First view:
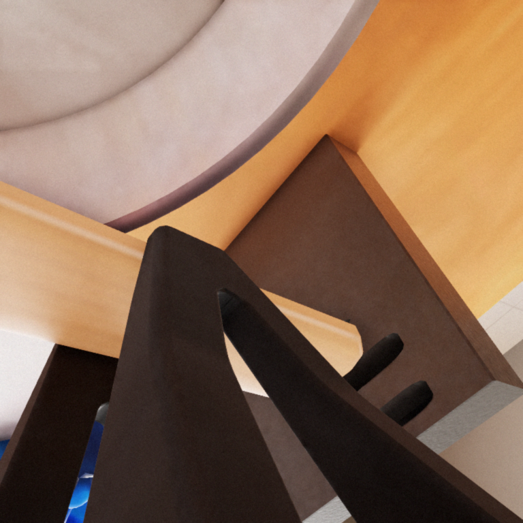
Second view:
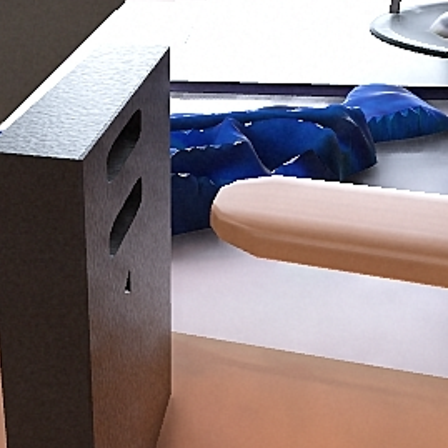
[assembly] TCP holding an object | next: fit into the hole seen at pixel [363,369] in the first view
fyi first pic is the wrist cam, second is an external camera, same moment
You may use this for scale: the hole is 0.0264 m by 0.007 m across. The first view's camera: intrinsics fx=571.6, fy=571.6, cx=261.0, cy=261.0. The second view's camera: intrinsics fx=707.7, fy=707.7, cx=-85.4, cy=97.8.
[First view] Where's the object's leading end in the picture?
(337, 370)

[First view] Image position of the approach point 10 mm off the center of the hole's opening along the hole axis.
(338, 363)

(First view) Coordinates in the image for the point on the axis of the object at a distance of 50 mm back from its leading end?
(166, 322)

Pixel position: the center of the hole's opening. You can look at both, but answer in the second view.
(127, 215)

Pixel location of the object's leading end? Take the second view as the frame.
(215, 206)

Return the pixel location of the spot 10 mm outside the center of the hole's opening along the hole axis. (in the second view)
(183, 222)

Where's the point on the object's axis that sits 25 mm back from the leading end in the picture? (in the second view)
(390, 225)

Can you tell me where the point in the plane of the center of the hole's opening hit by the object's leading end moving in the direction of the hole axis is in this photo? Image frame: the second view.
(123, 195)

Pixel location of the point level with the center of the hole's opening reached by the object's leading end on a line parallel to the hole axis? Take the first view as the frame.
(378, 380)

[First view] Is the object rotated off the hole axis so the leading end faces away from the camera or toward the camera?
Away

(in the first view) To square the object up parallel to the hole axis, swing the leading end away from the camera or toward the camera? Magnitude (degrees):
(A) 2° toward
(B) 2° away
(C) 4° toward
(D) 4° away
C

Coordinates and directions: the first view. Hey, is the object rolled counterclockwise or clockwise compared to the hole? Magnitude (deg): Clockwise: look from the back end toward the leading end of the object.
Clockwise, 2°

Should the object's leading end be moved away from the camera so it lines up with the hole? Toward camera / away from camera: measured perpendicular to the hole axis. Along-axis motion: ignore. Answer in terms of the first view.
Yes

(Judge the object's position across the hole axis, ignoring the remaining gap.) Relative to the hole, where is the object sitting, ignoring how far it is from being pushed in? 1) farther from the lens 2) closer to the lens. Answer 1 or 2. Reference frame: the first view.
2

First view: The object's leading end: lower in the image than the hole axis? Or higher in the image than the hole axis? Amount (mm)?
Lower, 1.8 mm

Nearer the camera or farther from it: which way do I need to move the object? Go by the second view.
Farther from it.

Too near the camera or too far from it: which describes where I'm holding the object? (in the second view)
Too near the camera.
